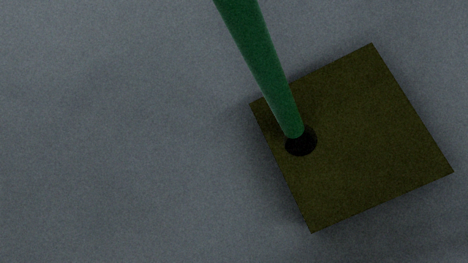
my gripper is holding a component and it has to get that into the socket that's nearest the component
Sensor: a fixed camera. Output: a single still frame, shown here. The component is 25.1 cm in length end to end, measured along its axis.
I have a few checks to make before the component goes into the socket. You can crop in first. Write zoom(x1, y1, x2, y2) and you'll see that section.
zoom(240, 80, 340, 180)
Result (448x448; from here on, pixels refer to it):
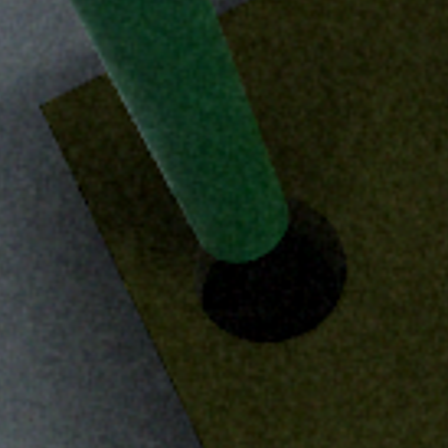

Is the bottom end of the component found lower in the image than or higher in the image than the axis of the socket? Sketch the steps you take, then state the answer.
Leading end at (241,220), socket at (268,269)
Gap along the axis ≈ 5.0 mm
Pushed straight in, it lands at (242,230)
Its miss has a component of 39.2 px toward the top of the picture
Scale that way ≈ 11.3 px/mm
Offset = 39.2 / 11.3 = 3.5 mm
Answer: higher

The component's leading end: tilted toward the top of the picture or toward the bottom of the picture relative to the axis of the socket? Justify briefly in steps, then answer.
Leading end at (241,220)
30 mm back along its center line: (165,38)
If it were straight, that would be at (231,133)
The difference has a component of 103.7 px toward the top of the picture
At about 15.07 px/mm, that's 103.7 / 15.07 = 6.9 mm
Its rear end leans asin(6.9 / 30) = 13° that way, so its leading end points toward the bottom of the picture
Answer: down

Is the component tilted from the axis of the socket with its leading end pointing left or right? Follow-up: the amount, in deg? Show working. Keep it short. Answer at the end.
Leading end at (241,220)
30 mm back along its center line: (165,38)
If it were straight, that would be at (231,133)
The difference has a component of 64.3 px left
At about 15.72 px/mm, that's 64.3 / 15.72 = 4.1 mm
Its rear end leans asin(4.1 / 30) = 8° that way, so its leading end points right
Answer: right, 8 degrees

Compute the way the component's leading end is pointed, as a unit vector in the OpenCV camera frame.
[0.34, 0.39, 0.86]

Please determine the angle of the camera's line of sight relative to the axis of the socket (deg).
9 degrees
